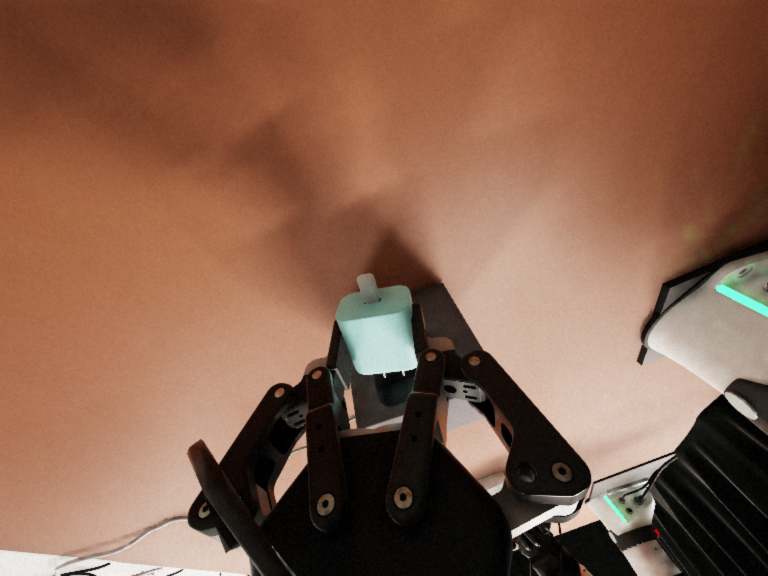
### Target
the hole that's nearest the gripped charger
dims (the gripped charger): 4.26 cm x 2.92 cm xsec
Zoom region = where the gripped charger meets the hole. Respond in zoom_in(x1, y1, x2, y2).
zoom_in(300, 240, 520, 460)
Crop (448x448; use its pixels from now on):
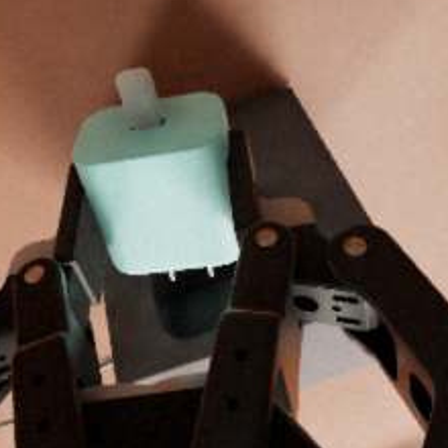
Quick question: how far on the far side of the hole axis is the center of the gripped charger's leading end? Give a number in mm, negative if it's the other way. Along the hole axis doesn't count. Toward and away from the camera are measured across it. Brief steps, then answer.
Leading end at [192, 272], hole at [218, 281]
Gap along the axis ≈ 17.0 mm
Pushed straight in, it lands at [203, 299]
Its miss has a component of 11.1 px to the near side
Scale that way ≈ 2.58 px/mm
Offset = 11.1 / 2.58 = 4.3 mm
=> -4.3
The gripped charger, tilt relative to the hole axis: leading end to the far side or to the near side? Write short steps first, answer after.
Leading end at [192, 272]
50 mm back along its center line: [154, 146]
If it were straight, that would be at [153, 172]
The difference has a component of 26.4 px to the far side
At about 2.56 px/mm, that's 26.4 / 2.56 = 10.3 mm
Its tail end leans asin(10.3 / 50) = 12° that way, so its leading end points to the near side
=> near side
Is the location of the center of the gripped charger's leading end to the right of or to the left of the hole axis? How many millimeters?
7.1 mm left
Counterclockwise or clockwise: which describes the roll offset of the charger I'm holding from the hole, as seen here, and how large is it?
Clockwise, 15°.
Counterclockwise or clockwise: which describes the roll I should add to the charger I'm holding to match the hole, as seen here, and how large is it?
Counterclockwise, 15°.
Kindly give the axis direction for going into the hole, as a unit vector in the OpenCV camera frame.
[0.24, 0.73, 0.65]
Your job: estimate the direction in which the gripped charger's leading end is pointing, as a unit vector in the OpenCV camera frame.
[0.24, 0.85, 0.47]
